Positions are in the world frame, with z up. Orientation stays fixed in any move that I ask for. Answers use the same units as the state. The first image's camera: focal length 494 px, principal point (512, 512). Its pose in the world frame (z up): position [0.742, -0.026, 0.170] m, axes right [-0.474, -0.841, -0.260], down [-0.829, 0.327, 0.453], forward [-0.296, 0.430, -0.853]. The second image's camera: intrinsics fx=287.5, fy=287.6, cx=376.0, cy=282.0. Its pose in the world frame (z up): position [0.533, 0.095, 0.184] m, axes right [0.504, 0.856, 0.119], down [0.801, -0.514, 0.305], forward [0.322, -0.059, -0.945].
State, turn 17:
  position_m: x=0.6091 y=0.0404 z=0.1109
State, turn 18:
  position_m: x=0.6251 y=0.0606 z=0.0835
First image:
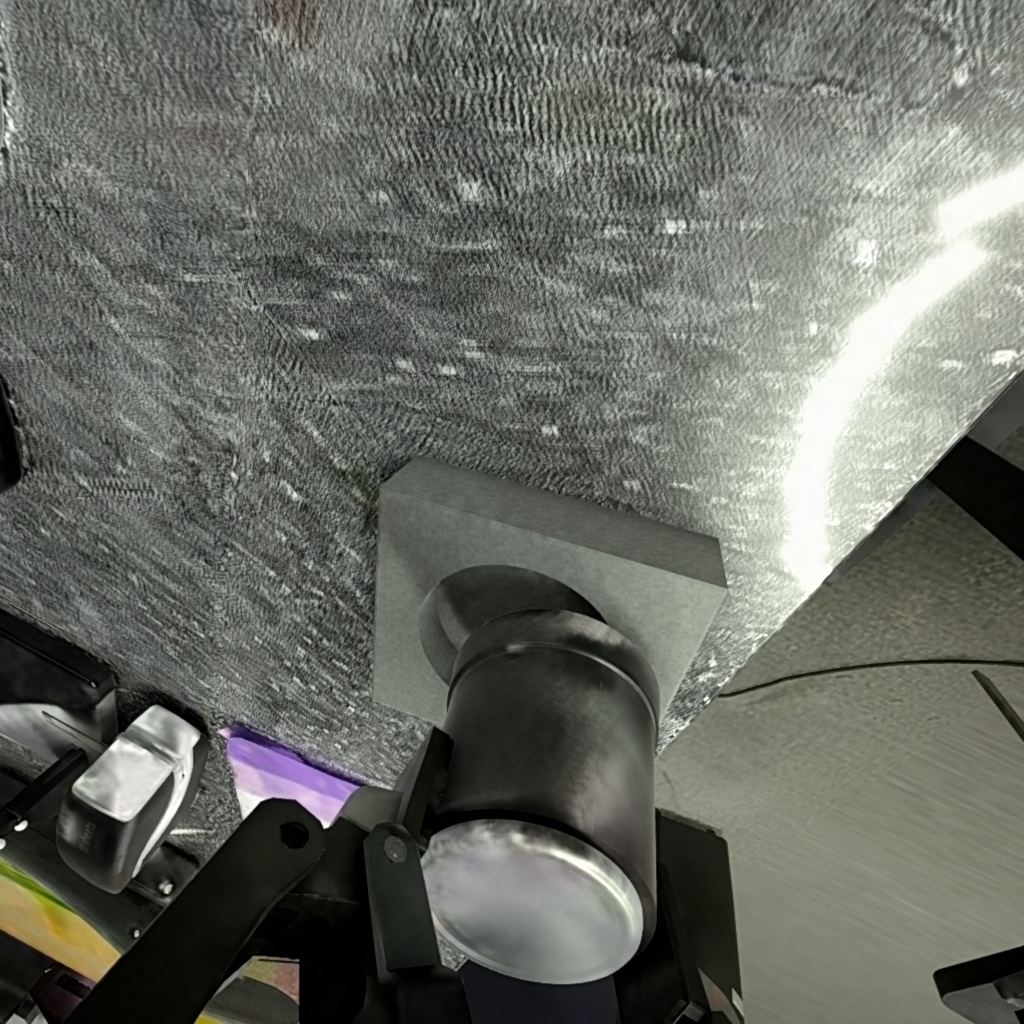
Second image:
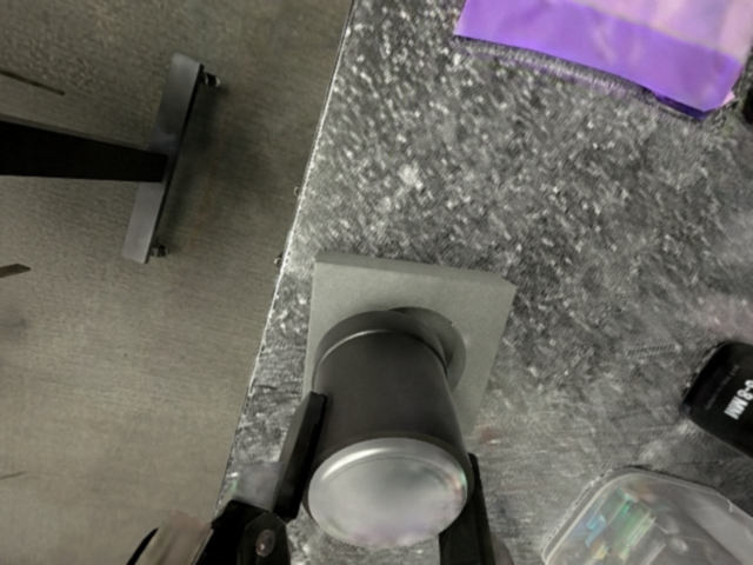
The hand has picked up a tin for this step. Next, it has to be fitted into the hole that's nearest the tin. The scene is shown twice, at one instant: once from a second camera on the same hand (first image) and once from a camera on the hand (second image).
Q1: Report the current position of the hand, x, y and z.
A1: x=0.6251 y=0.0606 z=0.0835

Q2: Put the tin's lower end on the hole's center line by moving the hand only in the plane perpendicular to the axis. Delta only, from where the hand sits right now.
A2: x=0.0148 y=0.0115 z=0.0000

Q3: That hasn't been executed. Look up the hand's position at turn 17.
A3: x=0.6091 y=0.0404 z=0.1109
